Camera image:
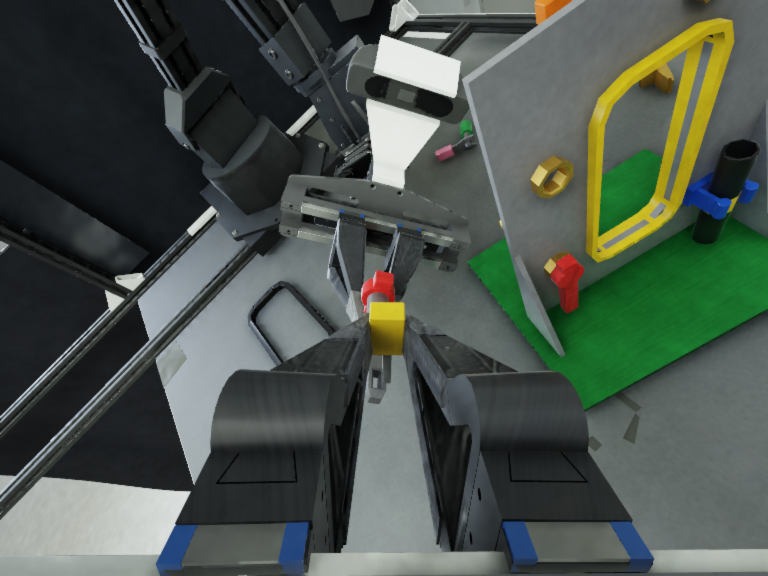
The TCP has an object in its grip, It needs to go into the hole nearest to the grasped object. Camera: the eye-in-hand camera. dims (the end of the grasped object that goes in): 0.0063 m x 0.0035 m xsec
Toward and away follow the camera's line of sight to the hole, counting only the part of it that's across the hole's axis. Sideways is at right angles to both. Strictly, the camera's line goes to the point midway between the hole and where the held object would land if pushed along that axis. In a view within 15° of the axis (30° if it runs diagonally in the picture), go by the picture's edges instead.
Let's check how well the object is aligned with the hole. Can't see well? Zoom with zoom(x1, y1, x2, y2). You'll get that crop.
zoom(340, 340, 450, 450)
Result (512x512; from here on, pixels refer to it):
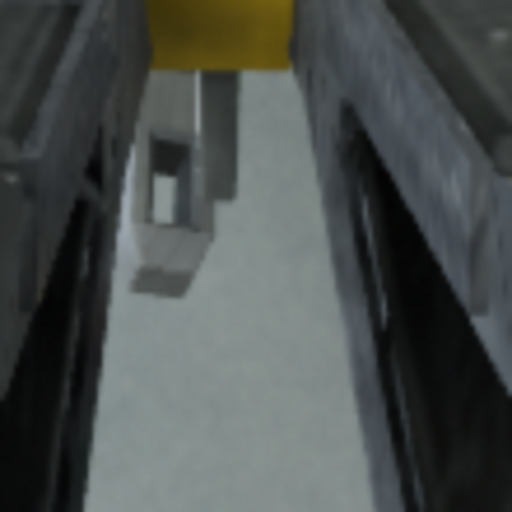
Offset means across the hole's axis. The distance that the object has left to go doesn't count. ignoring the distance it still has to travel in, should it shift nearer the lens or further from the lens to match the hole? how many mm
further from the lens, 8.5 mm
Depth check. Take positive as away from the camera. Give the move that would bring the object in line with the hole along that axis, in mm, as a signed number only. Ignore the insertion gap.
+8.5
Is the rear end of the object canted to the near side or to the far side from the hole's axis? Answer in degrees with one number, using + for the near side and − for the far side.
7
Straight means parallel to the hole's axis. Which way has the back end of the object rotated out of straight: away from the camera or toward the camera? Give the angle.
Toward the camera, 7°
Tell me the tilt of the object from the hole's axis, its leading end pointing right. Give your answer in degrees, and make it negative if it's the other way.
14
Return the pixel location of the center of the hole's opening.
(174, 178)
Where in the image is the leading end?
(217, 184)
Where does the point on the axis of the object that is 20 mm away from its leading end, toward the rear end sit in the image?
(218, 69)
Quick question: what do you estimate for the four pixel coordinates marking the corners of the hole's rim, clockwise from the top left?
(155, 132), (196, 138), (194, 225), (151, 218)
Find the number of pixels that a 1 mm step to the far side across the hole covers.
8.3
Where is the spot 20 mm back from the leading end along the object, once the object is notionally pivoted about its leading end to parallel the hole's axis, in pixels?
(280, 72)
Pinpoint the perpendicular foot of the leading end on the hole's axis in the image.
(216, 98)
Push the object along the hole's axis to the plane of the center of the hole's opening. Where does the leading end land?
(174, 262)
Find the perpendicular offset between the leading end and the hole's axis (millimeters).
9.4
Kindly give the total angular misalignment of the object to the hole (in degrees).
16
